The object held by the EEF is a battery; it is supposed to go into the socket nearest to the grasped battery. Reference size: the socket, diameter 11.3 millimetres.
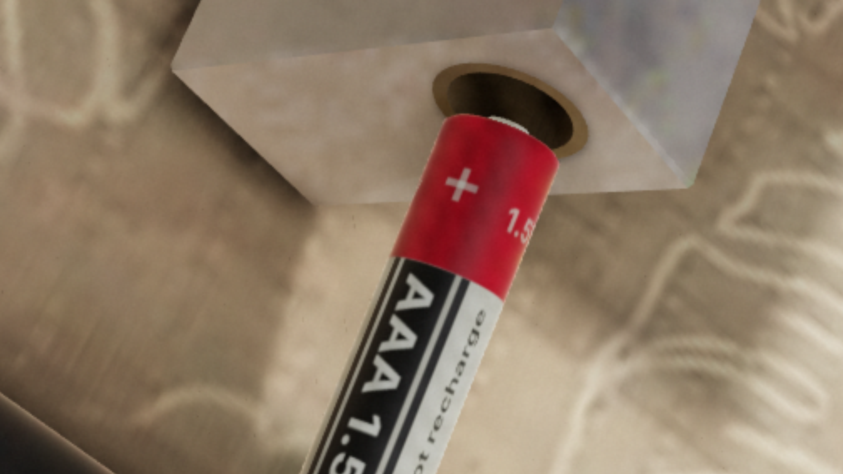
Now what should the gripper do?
Swing the battery's tail end 14° towards the camera, pivoting on its leading end. Shift the battery 3.8 mm away from the camera. Then push it straight in.
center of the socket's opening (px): [509, 112]
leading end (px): [508, 126]
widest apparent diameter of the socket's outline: 133 px
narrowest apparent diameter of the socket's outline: 66 px
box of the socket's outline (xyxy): [447, 72, 573, 150]
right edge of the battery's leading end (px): [564, 148]
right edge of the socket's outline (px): [572, 137]
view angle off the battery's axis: 75°
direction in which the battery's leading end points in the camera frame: [0.38, -0.92, 0.08]
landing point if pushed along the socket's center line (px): [521, 93]
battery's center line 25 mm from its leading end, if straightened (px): [403, 386]
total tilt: 14°
